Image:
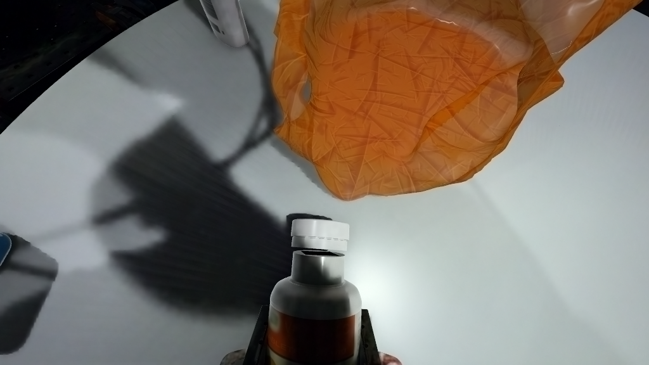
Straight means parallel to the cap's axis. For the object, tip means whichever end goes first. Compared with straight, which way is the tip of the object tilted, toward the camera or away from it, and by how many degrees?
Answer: Toward the camera, 5°
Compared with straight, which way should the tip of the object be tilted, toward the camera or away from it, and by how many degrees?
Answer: Away from the camera, 5°
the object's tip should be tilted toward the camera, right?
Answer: no
